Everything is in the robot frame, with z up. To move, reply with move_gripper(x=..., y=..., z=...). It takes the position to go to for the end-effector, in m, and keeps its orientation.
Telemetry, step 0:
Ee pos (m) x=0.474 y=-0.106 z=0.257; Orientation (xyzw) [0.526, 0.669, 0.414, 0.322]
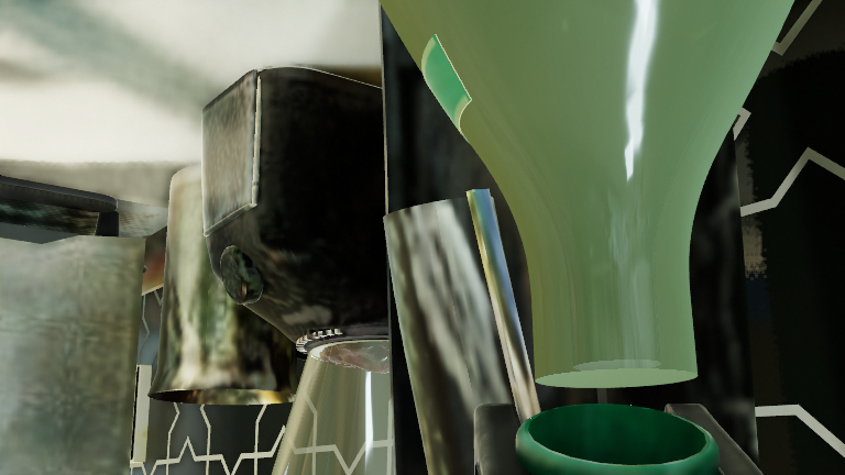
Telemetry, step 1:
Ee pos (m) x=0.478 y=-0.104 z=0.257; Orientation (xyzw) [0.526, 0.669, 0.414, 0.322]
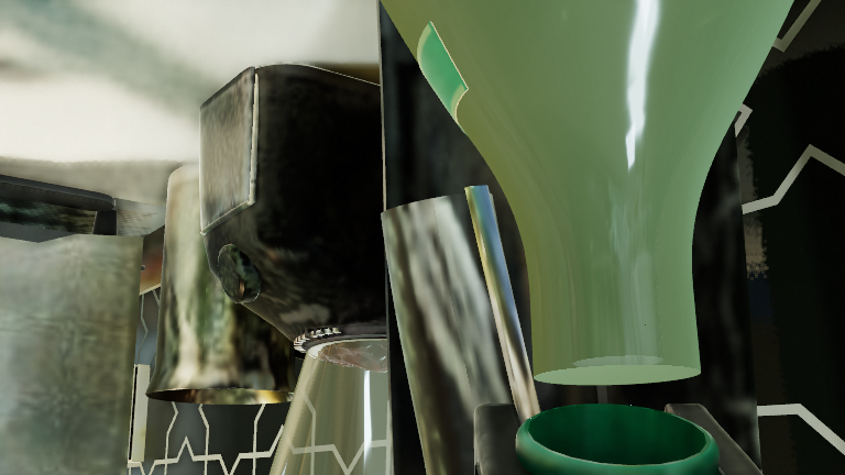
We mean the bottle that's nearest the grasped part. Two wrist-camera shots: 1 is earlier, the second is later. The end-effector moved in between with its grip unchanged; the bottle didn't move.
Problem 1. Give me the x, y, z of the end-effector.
x=0.478 y=-0.104 z=0.257
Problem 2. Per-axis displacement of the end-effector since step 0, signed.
x=0.004 y=0.002 z=0.000
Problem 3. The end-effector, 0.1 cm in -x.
move_gripper(x=0.477, y=-0.104, z=0.257)
